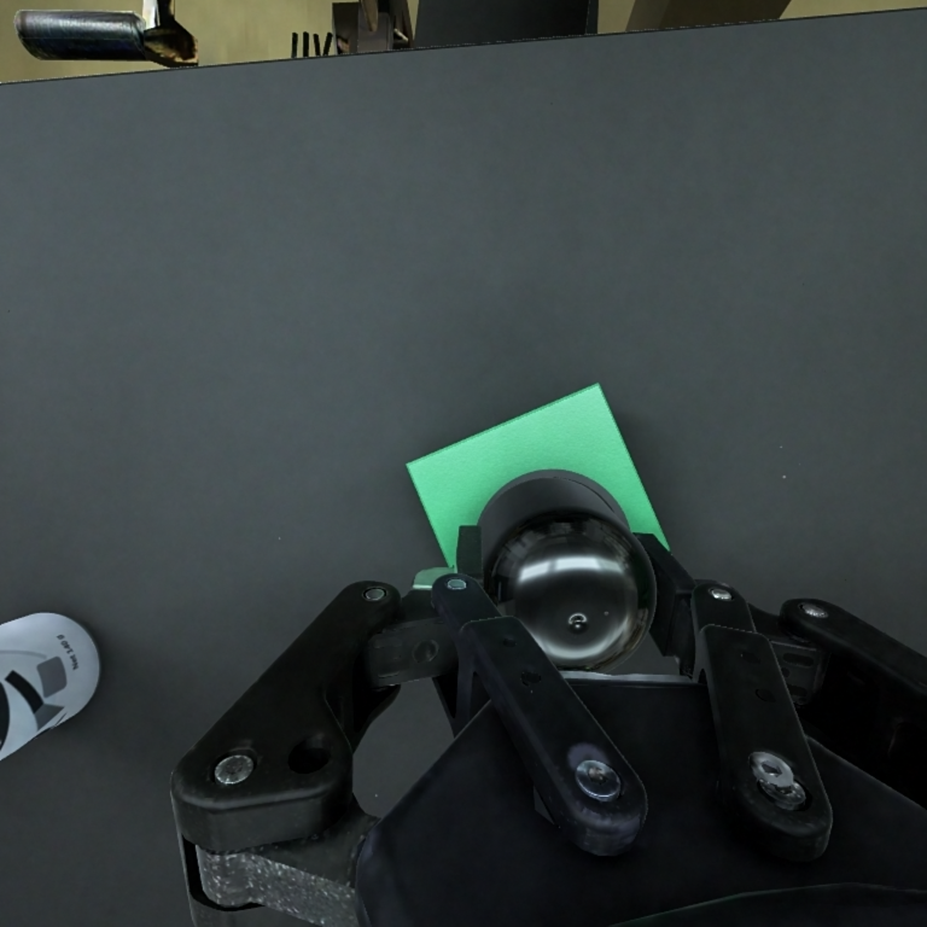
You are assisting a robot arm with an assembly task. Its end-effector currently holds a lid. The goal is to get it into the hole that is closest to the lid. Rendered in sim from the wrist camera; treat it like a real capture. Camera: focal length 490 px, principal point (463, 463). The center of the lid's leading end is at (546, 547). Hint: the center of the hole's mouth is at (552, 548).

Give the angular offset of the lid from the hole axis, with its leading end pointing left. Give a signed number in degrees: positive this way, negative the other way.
+1

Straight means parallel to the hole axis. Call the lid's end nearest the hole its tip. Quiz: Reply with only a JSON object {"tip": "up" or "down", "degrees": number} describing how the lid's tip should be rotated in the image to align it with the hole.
{"tip": "down", "degrees": 13}

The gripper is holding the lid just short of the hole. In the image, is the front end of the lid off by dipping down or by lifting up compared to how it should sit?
up

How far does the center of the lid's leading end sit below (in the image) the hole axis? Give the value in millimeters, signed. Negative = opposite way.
-1.3
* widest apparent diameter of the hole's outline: 143 px
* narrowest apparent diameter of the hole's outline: 141 px
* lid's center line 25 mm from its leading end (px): (558, 577)
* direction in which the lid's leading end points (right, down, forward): [0.01, -0.21, 0.98]

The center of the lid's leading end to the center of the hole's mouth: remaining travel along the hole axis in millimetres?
Unclear from nearly end-on: about 2 to 22 mm. A look from the side would help.
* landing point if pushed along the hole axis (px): (544, 544)
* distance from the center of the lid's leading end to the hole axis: 3.4 mm
